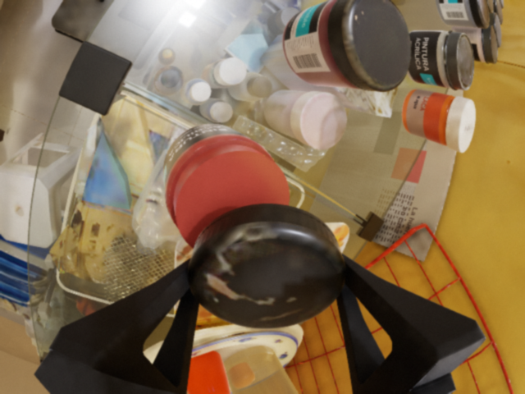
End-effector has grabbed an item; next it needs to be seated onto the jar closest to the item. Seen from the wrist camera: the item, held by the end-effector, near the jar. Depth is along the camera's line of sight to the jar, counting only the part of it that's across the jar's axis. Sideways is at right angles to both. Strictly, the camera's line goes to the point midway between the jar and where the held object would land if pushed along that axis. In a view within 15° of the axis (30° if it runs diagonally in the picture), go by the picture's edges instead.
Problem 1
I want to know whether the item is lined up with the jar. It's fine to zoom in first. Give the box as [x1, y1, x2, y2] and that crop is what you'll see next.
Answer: [70, 80, 370, 380]
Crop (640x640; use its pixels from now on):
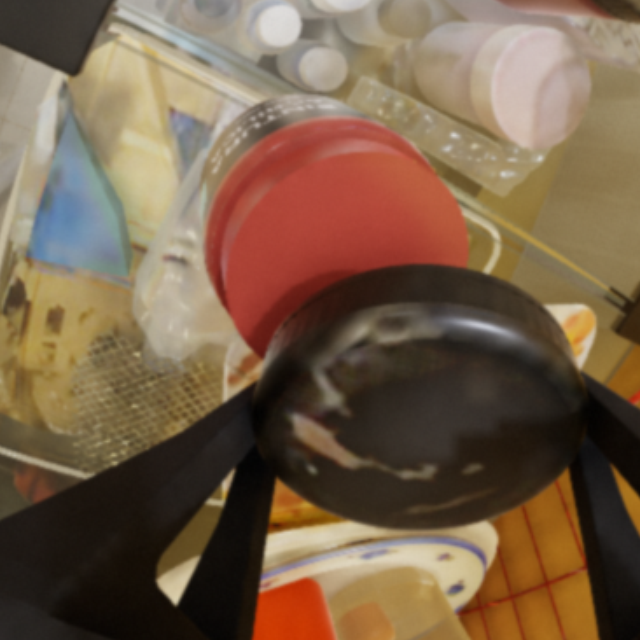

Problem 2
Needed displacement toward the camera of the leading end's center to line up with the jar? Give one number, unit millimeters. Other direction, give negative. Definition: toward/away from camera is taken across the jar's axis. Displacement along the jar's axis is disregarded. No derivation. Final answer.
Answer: +18.5

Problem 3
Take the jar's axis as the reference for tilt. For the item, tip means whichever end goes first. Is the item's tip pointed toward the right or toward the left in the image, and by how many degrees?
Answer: Toward the right, 22.0°
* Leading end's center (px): [419, 400]
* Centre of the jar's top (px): [355, 278]
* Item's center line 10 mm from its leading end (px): [420, 435]
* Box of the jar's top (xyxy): [224, 150, 468, 380]
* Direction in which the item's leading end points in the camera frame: [0.00, -0.47, 0.88]
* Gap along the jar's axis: 26.2 mm
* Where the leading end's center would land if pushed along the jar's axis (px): [377, 335]
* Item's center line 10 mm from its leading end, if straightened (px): [440, 431]
